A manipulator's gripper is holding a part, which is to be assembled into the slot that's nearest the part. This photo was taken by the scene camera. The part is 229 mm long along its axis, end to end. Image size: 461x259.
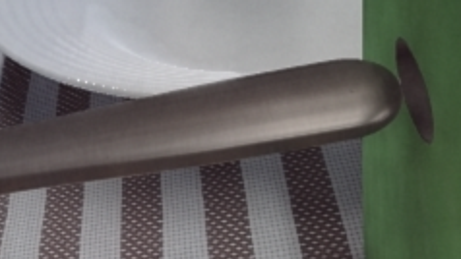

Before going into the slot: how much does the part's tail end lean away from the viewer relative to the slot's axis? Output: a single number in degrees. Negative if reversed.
-1
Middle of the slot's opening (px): (413,88)
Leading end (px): (400,87)
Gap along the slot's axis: 2 mm
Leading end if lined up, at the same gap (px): (399,90)
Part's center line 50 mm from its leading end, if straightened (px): (71,146)
